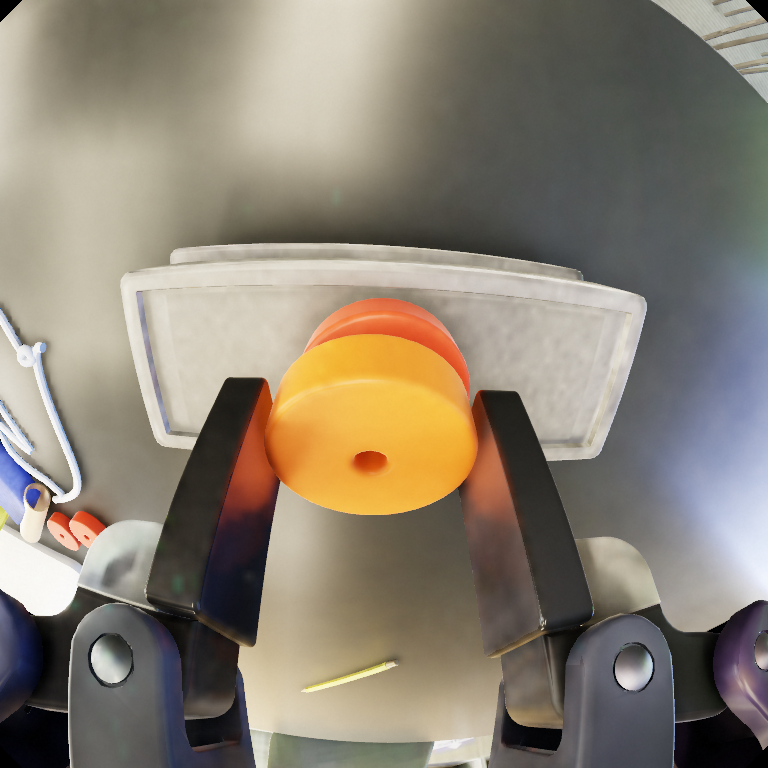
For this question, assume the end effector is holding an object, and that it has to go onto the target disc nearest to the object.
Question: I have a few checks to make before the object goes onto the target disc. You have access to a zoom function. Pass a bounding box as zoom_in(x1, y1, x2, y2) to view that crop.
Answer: zoom_in(240, 180, 640, 580)
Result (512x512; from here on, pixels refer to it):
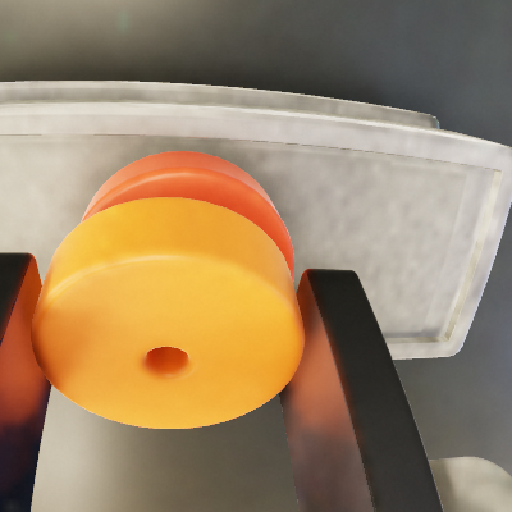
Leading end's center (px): (168, 298)
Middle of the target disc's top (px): (182, 282)
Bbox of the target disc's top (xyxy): [67, 171, 296, 371]
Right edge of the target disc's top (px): (296, 283)
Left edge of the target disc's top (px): (67, 281)
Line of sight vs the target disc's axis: 29.6 degrees
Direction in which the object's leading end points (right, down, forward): [-0.01, -0.64, 0.77]

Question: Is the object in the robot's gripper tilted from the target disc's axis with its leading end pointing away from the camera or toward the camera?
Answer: Toward

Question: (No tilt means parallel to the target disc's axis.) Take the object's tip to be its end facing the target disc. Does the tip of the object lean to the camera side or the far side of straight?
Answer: It leans to the camera side, by 13.0°.
